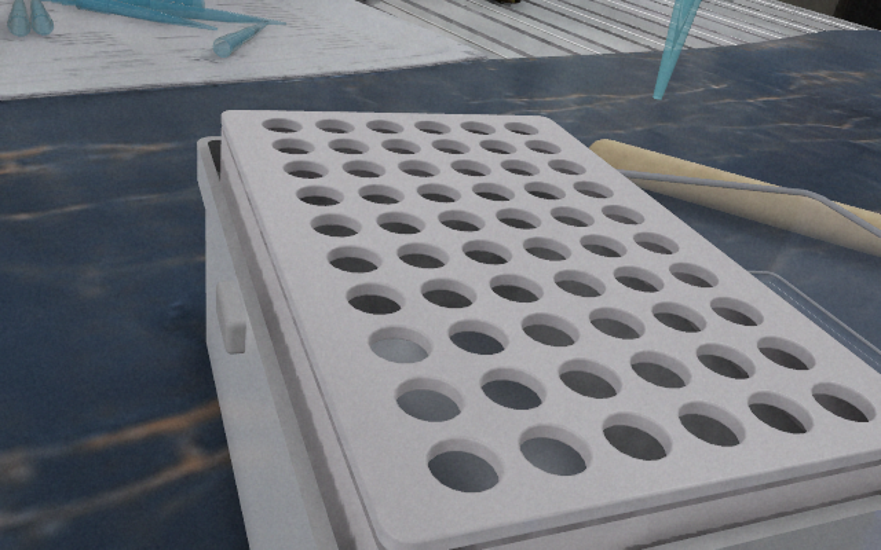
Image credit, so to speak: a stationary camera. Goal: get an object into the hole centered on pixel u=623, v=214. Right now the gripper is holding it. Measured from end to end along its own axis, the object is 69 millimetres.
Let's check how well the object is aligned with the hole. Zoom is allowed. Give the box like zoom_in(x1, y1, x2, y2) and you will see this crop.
zoom_in(470, 0, 790, 320)
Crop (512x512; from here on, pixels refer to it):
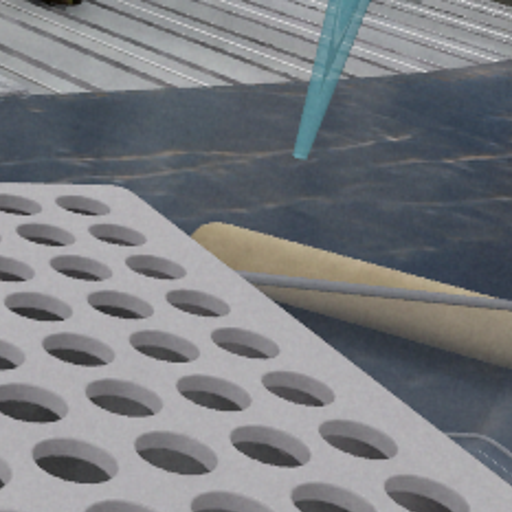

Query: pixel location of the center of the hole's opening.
[245, 342]

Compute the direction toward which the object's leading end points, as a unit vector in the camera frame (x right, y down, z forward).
[-0.15, 0.84, 0.52]

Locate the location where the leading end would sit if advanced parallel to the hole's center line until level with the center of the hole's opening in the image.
[252, 317]

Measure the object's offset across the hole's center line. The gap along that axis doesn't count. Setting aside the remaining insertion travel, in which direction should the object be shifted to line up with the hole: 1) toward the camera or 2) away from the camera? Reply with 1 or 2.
1

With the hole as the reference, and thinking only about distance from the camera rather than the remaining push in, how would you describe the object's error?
Further from the camera than the target

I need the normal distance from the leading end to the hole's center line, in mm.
8 mm
